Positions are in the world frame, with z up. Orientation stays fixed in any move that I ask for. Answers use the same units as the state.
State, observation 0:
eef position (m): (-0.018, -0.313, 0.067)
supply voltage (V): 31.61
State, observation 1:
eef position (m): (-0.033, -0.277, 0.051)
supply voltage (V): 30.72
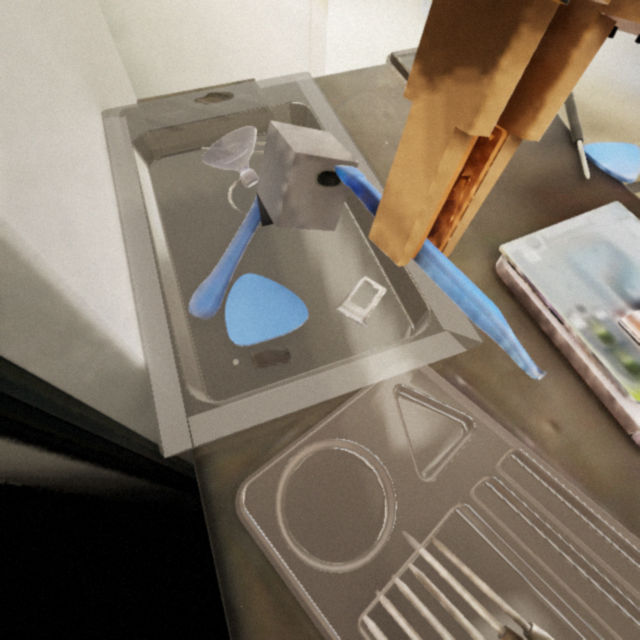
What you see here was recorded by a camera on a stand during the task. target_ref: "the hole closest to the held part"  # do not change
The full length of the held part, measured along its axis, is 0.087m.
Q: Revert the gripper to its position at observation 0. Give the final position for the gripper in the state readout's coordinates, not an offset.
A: (-0.018, -0.313, 0.067)

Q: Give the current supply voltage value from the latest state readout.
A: 30.72 V
